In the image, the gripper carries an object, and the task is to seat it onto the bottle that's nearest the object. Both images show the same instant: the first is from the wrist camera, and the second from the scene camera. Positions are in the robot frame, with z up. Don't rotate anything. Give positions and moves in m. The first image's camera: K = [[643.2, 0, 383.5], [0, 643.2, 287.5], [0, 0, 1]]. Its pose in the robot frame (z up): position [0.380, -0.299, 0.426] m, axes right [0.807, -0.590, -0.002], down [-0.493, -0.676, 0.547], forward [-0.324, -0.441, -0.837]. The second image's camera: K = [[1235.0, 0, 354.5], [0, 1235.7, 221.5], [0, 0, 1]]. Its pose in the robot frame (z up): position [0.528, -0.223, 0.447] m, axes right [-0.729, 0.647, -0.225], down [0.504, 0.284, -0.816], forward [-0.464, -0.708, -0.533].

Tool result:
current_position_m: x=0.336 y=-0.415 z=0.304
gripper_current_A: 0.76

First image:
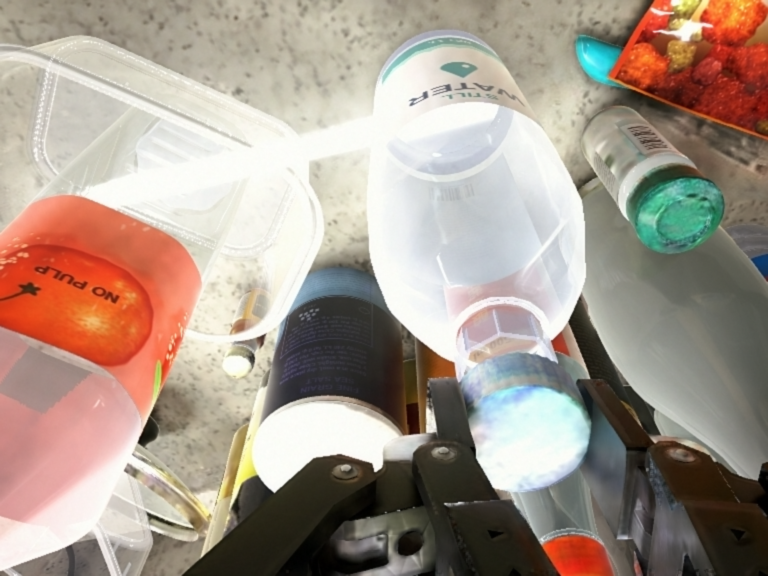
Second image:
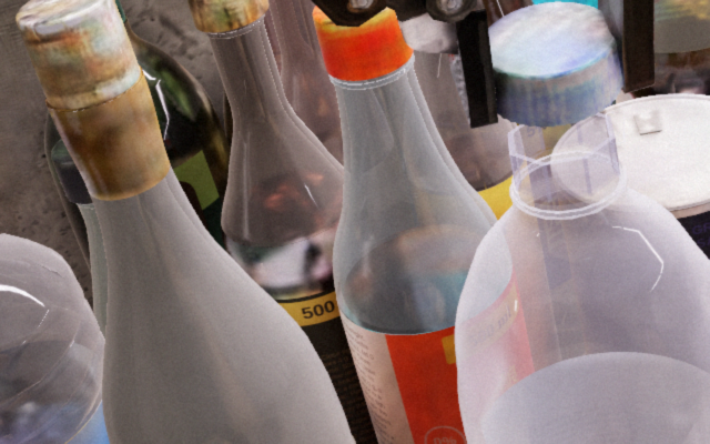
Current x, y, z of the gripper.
x=0.336 y=-0.415 z=0.304
